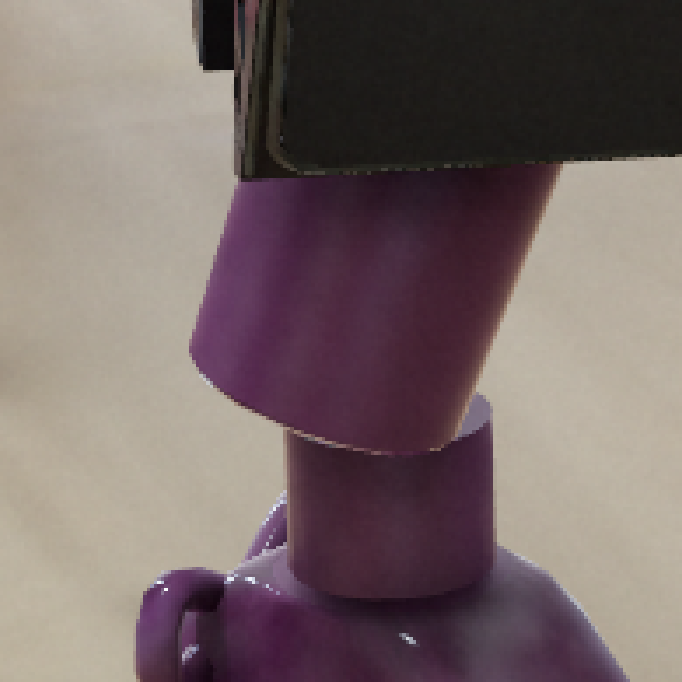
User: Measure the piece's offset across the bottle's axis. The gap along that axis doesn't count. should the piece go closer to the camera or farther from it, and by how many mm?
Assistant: farther from the camera, 8.5 mm
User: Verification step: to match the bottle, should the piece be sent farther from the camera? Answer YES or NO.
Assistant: YES
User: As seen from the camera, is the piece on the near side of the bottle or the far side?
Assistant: near
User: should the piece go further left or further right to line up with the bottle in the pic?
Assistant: further right
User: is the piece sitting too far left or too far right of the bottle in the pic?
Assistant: too far left
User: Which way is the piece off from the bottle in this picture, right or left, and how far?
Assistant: Left, 3.6 mm
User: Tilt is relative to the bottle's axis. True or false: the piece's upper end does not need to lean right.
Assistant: true
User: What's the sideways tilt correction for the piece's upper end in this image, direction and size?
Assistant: Left, 20°
